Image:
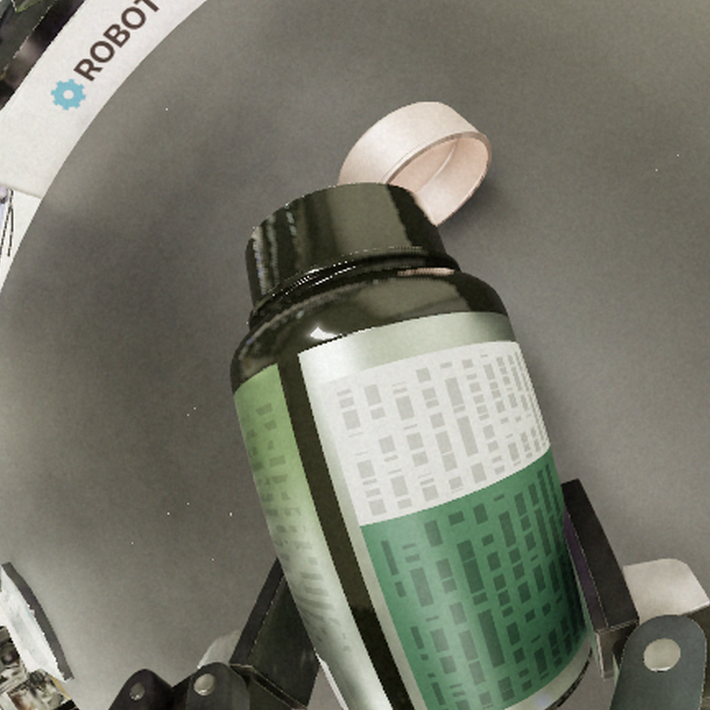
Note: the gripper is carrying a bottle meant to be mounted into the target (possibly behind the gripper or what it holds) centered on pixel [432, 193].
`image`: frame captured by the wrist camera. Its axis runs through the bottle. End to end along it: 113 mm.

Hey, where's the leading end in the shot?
(339, 243)
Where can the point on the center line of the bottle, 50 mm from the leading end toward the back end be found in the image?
(395, 439)
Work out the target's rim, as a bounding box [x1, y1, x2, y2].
[371, 138, 486, 243]
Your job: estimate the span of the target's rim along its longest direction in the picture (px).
141 px
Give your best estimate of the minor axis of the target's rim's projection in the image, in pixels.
65 px
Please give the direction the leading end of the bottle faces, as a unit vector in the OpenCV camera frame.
[-0.28, -0.95, 0.15]
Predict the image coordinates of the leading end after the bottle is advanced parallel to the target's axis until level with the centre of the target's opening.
(318, 215)
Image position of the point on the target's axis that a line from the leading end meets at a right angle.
(452, 215)
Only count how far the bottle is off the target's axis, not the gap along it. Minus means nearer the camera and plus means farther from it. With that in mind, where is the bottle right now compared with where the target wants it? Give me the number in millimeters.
-34 mm
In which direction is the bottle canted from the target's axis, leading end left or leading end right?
Right
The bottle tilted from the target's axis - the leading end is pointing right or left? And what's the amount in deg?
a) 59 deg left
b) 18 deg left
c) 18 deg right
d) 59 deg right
c
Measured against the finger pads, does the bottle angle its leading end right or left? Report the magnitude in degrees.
Right, 1 deg
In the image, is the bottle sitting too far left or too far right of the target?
Left
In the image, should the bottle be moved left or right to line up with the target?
Right
